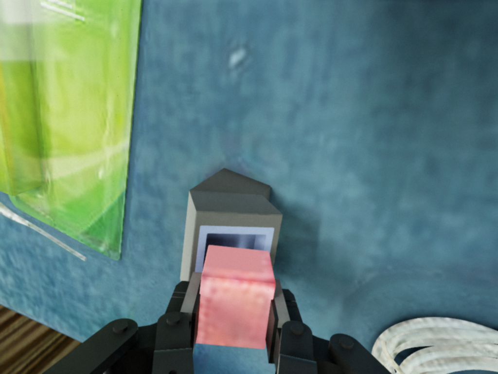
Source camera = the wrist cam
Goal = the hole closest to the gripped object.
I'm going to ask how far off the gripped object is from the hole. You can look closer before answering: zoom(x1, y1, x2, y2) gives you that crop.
zoom(160, 214, 320, 374)
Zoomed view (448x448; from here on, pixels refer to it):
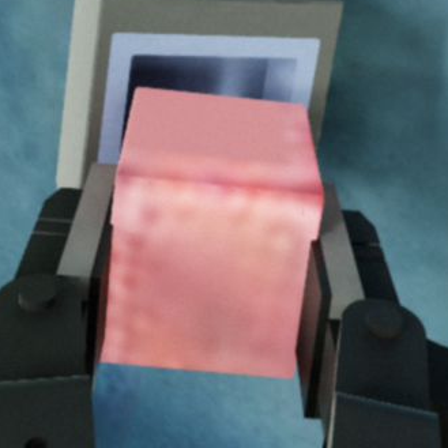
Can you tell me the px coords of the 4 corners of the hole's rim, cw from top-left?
(131, 54), (298, 58), (271, 212), (111, 218)
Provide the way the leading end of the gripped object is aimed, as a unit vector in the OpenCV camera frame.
[-0.03, -0.25, 0.97]
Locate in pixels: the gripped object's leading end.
(210, 174)
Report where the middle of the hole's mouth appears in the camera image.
(205, 138)
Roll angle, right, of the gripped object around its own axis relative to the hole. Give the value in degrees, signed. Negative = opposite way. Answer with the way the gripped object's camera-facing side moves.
-1
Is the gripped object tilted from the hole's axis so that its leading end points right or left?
Right
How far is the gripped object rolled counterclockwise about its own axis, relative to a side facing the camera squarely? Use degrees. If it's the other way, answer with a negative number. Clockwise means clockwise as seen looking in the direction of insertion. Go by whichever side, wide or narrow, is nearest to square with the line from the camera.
-6
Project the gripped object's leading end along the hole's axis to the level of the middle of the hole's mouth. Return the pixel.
(203, 158)
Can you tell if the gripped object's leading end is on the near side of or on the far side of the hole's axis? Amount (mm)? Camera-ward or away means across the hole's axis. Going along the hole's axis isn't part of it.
Far side, 4.4 mm
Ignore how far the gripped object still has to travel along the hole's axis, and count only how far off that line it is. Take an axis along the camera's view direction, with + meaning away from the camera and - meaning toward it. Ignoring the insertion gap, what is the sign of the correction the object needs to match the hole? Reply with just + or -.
-
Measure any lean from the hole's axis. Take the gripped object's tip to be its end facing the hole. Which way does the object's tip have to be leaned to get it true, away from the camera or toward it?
Toward
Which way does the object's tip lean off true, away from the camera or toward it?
Away
